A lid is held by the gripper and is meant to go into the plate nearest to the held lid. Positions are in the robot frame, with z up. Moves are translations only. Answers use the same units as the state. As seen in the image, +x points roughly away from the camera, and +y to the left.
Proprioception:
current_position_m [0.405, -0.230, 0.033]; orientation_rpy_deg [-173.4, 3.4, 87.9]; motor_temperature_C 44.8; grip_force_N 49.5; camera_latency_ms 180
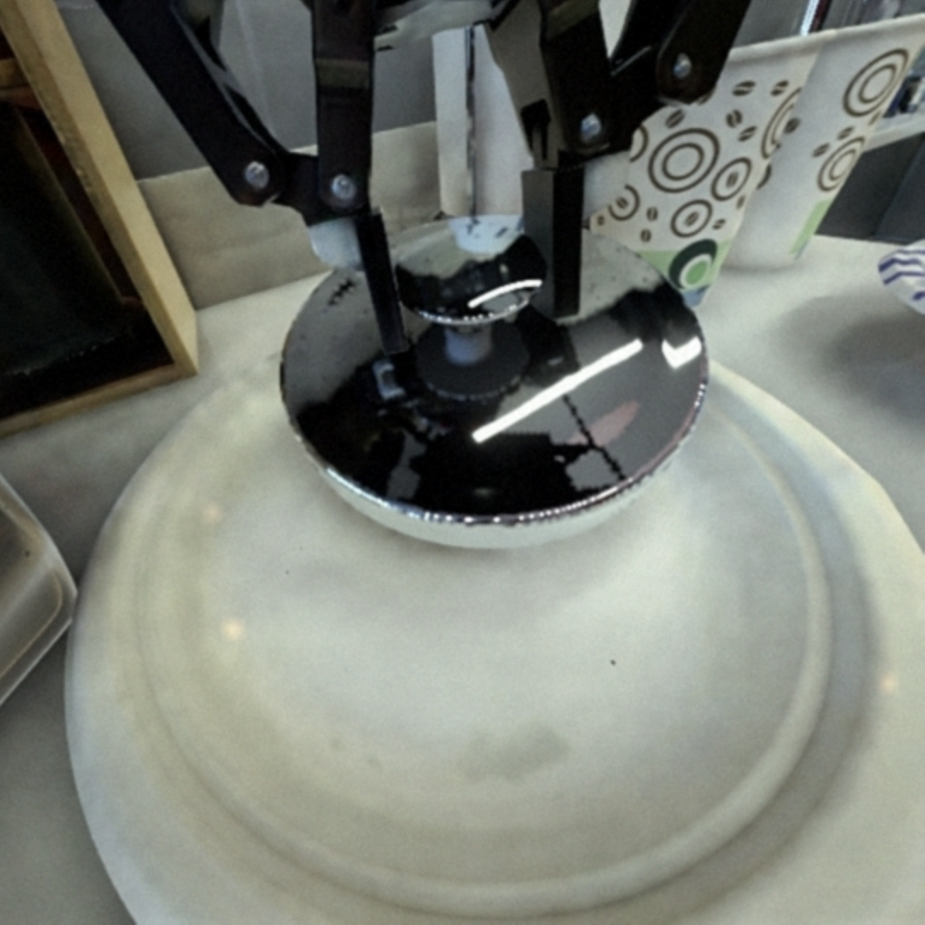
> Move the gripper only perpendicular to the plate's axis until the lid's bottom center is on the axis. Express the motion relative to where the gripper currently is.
[-0.018, 0.019, 0.000]
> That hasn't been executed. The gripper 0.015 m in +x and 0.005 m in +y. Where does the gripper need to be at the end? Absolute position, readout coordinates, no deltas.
[0.420, -0.225, 0.033]
